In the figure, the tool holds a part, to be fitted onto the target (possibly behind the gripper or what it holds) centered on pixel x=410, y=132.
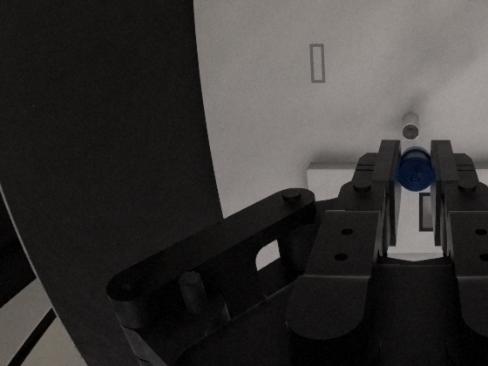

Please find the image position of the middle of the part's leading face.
(415, 162)

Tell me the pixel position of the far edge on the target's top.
(410, 140)

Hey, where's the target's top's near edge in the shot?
(410, 123)

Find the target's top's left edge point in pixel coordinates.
(401, 132)

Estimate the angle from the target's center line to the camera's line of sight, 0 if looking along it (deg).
20°

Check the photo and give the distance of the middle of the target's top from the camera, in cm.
19.4 cm

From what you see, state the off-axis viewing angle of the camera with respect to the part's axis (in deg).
15°

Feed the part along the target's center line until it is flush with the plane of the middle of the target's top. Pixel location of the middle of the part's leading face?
(414, 135)

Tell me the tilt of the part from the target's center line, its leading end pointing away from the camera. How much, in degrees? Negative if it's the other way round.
9

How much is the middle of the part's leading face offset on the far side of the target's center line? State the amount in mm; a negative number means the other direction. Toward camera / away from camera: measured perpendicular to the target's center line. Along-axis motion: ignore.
1.6

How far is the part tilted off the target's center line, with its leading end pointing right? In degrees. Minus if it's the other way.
1
